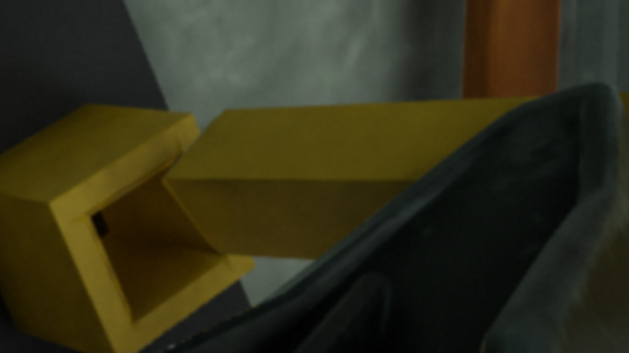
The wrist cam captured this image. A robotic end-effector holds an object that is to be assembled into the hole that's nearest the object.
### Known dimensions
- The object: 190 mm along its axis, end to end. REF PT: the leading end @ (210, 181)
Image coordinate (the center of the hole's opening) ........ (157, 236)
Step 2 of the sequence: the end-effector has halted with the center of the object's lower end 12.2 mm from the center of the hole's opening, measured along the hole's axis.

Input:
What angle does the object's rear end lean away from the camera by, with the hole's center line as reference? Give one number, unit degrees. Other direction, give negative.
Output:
3.2
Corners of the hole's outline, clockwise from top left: (87, 215), (181, 155), (223, 256), (133, 320)
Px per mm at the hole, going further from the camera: 5.9
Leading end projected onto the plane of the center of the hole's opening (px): (162, 174)
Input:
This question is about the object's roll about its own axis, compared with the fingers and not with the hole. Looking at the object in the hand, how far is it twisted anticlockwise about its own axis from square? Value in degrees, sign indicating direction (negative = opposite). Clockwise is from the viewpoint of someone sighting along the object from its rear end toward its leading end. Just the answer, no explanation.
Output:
5.1
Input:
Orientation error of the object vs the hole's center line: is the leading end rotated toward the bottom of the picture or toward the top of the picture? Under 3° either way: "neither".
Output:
Down
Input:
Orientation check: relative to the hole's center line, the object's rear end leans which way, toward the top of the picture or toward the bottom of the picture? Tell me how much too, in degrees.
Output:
Up, 5.0°
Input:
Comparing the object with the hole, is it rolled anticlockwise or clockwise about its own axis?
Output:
Anticlockwise
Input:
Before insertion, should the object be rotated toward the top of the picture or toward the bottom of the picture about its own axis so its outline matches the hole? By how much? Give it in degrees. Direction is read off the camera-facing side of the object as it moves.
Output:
Up, 13.9°
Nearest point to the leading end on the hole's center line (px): (205, 246)
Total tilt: 5.9°
